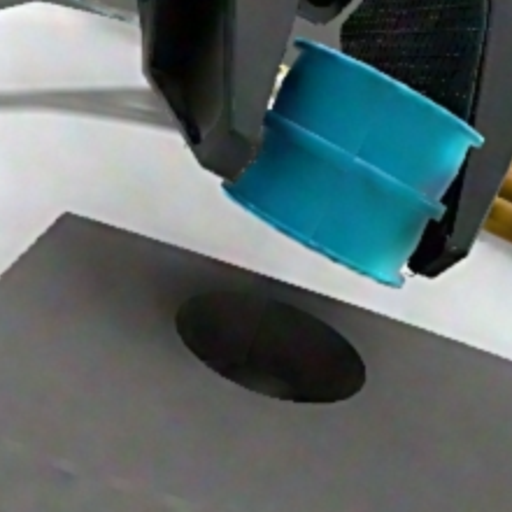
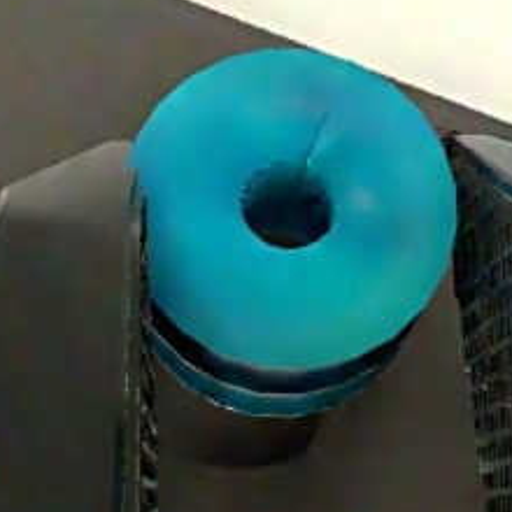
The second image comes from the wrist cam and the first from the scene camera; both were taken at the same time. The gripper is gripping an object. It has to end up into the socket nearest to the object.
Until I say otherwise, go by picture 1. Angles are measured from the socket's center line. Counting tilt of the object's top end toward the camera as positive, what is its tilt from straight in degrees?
-12°

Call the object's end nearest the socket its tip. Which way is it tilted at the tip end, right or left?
left

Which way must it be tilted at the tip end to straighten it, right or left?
right

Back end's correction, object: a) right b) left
b
